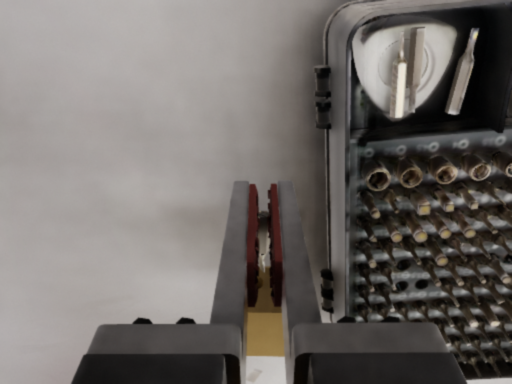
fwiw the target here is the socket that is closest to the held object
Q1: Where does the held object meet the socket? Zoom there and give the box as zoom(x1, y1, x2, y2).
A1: zoom(210, 200, 310, 300)
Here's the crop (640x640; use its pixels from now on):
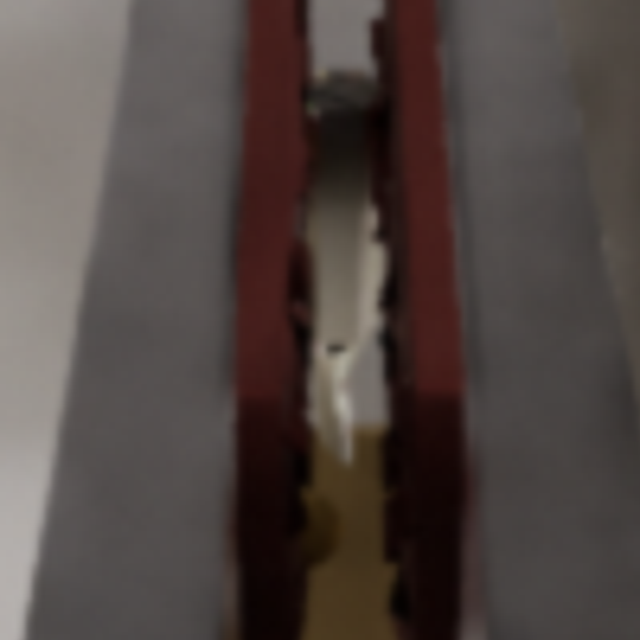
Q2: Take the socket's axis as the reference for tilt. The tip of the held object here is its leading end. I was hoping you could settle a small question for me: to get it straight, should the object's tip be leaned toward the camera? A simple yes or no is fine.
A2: No
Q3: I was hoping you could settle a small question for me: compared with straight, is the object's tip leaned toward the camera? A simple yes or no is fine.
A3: Yes
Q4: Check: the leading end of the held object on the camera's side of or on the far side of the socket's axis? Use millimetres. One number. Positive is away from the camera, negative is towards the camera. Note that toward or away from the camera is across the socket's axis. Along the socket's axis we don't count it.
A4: 2.0
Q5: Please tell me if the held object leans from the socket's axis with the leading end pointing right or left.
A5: left
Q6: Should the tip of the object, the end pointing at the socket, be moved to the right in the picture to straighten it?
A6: Yes
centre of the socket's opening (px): (300, 531)
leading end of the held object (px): (333, 447)
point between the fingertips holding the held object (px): (340, 21)
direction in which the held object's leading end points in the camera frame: [-0.01, 0.86, 0.51]
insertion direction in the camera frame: [0.07, 0.72, 0.69]
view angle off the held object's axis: 48°
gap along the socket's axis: 5.4 mm
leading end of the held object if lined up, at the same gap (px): (294, 480)
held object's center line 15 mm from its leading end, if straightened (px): (316, 289)
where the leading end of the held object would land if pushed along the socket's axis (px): (338, 498)
